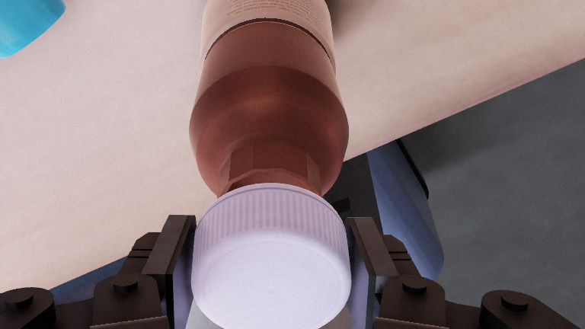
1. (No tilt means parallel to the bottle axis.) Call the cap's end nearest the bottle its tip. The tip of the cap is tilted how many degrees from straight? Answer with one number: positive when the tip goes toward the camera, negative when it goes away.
-2°

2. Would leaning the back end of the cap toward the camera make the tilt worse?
Yes

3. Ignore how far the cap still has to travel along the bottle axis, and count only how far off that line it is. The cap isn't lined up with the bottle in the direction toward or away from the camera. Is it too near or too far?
Too near

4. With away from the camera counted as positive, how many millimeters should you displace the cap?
16.7 mm
